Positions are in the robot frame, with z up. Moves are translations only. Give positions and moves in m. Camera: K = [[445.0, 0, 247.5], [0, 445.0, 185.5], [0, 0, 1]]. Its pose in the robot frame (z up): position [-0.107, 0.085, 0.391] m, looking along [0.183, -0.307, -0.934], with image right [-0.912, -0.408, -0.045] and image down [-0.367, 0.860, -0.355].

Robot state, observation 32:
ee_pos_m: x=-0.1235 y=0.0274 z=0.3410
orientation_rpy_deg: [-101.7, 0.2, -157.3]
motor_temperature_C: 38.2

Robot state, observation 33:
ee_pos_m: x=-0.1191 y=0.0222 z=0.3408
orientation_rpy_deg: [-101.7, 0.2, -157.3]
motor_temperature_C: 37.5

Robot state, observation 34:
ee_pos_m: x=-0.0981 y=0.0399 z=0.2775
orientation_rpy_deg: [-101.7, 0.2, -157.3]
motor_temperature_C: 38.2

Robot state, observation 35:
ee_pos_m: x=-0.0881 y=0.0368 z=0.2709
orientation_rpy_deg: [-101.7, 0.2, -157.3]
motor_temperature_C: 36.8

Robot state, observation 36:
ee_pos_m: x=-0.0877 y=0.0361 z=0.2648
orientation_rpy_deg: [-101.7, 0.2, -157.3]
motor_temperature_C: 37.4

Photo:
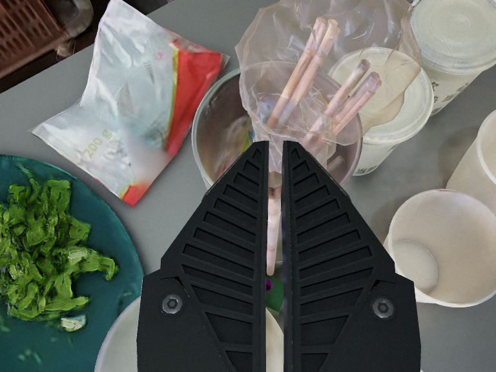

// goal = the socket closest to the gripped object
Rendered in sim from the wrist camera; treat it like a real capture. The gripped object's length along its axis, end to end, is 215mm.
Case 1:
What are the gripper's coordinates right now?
x=-0.0877 y=0.0361 z=0.2648
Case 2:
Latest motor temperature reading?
37.4 C
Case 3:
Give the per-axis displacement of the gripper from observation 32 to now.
x=0.0358 y=0.0087 z=-0.0762
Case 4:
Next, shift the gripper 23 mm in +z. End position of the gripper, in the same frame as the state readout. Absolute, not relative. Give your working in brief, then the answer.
Now at x=-0.0877 y=0.0361 z=0.2648
Move by x=0.0000 y=0.0000 z=0.0230
x: -0.0877 + 0.0000 = -0.0877
y: 0.0361 + 0.0000 = 0.0361
z: 0.2648 + 0.0230 = 0.2878
Answer: x=-0.0877 y=0.0361 z=0.2878
